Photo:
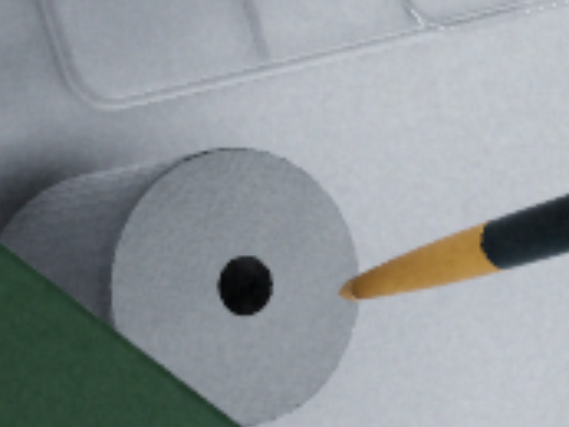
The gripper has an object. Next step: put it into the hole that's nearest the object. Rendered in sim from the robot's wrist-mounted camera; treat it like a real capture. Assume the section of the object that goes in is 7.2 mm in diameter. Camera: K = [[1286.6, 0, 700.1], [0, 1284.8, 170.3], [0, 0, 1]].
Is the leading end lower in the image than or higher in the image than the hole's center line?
lower
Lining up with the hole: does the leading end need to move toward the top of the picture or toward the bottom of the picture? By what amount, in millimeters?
2.5 mm up
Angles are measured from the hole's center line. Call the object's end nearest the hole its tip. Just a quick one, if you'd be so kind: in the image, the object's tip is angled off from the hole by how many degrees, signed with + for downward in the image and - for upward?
+8°
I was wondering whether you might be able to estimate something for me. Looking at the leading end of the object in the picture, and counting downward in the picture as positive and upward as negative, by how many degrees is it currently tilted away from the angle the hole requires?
+8°
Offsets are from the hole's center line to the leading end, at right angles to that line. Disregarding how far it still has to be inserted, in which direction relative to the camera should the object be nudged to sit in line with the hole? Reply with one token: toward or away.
toward
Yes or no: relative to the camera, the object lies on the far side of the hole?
Yes
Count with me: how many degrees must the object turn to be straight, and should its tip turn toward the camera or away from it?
3 degrees, toward the camera.
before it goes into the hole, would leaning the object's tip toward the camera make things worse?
no
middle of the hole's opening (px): (245, 285)
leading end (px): (338, 294)
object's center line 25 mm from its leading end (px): (429, 266)
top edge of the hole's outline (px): (244, 255)
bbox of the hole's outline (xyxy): [218, 255, 272, 315]
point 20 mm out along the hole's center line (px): (317, 280)
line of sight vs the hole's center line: 32°
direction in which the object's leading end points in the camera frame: [-0.73, 0.23, 0.64]
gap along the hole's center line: 17.6 mm
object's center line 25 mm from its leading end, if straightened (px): (439, 288)
